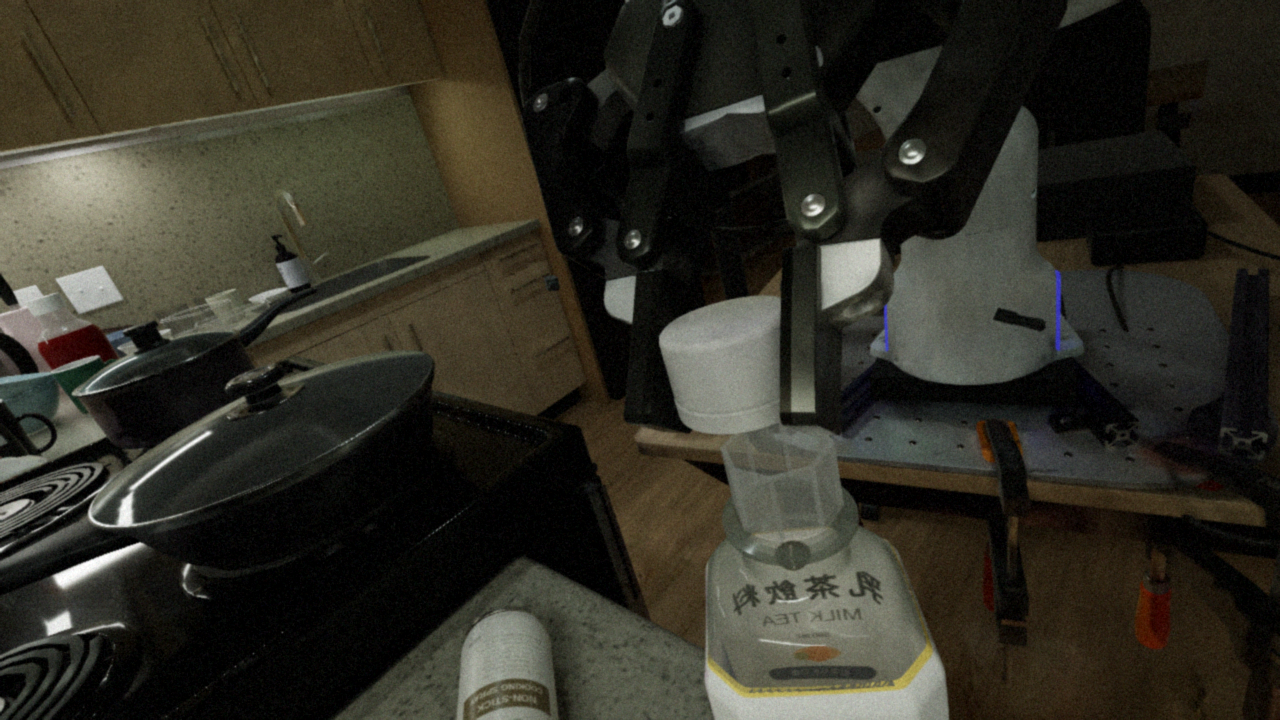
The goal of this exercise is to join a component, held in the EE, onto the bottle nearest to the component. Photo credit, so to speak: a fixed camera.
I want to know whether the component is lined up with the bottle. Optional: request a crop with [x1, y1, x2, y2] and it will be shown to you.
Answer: [660, 250, 910, 500]
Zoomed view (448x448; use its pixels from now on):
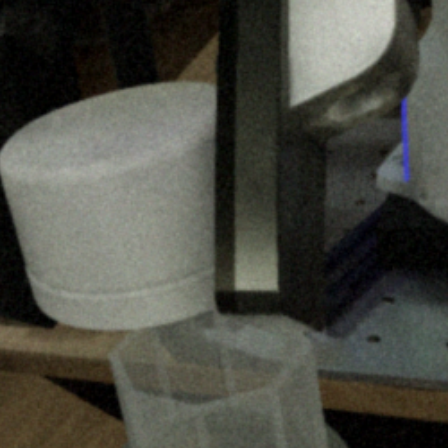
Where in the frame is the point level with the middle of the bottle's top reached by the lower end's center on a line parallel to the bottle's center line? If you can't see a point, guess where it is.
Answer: [164, 336]
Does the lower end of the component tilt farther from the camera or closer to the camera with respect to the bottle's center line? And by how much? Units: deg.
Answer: 1° closer
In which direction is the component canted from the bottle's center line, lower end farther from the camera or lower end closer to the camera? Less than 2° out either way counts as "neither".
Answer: neither
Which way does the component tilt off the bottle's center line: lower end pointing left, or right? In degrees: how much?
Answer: 3° right
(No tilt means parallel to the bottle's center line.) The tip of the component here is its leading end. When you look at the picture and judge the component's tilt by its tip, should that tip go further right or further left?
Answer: The tip should go further left.
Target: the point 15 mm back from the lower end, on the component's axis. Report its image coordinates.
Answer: [123, 171]
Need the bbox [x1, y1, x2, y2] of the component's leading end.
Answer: [36, 215, 273, 338]
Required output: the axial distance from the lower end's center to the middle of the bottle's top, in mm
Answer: 10
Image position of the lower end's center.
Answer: [150, 271]
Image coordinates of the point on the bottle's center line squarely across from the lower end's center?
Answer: [193, 282]
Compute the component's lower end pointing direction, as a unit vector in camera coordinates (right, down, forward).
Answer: [0.30, 0.88, 0.36]
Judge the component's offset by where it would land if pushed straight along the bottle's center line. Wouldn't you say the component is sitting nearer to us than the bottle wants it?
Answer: No
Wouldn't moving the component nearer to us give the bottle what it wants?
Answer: Yes
